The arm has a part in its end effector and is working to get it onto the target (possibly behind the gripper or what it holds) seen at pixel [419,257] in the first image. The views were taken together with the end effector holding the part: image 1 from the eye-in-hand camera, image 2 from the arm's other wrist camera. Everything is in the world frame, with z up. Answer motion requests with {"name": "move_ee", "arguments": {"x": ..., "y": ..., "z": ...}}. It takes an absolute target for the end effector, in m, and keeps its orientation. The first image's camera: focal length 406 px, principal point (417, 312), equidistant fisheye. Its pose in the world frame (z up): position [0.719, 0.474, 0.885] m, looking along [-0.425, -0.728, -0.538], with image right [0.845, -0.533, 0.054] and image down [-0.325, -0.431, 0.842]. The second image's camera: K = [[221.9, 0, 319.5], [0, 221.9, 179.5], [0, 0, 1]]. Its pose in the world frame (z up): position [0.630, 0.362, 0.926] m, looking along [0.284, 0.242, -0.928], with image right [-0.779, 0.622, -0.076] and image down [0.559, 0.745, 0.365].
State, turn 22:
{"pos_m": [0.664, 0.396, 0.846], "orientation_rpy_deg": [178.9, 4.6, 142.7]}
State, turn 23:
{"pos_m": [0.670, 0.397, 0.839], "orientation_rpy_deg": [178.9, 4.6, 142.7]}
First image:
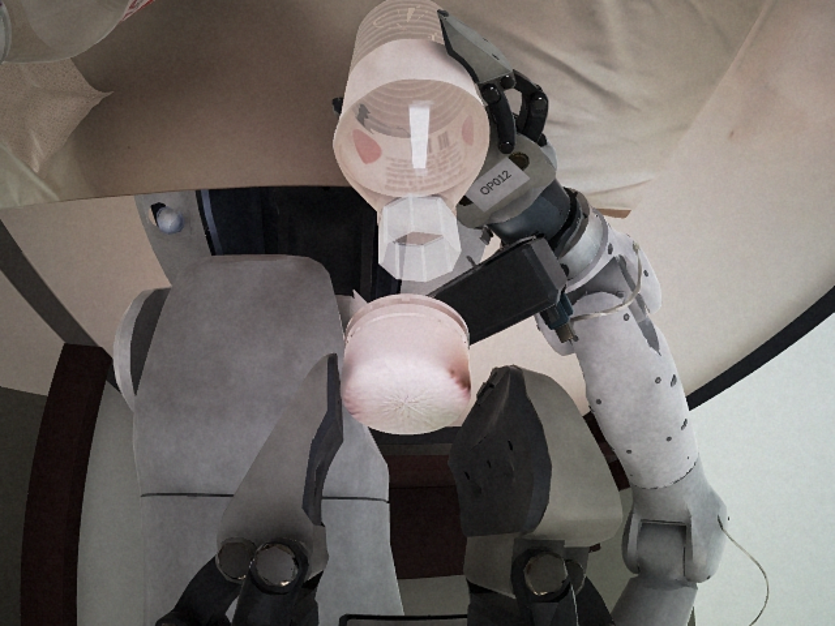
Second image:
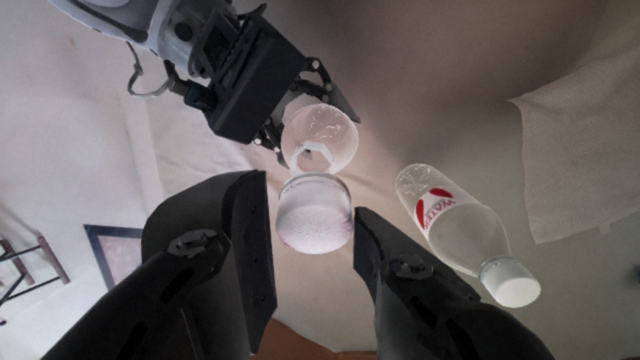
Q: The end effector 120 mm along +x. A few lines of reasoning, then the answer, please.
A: Now at [0.670, 0.397, 0.839]
Move by [0.120, 0.000, 0.000]
x: 0.670 + 0.120 = 0.790
y: 0.397 + 0.000 = 0.397
z: 0.839 + 0.000 = 0.839
=> {"name": "move_ee", "arguments": {"x": 0.790, "y": 0.397, "z": 0.839}}
